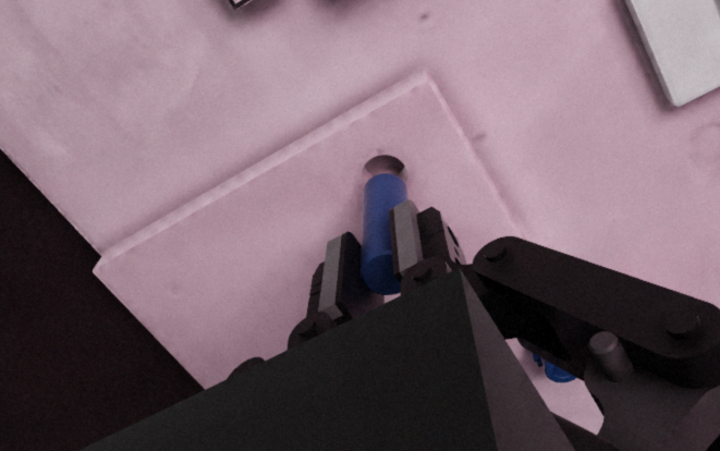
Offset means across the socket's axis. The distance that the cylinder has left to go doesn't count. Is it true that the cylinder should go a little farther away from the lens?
No
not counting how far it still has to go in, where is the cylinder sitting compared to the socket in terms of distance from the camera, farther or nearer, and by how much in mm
farther, 1.8 mm
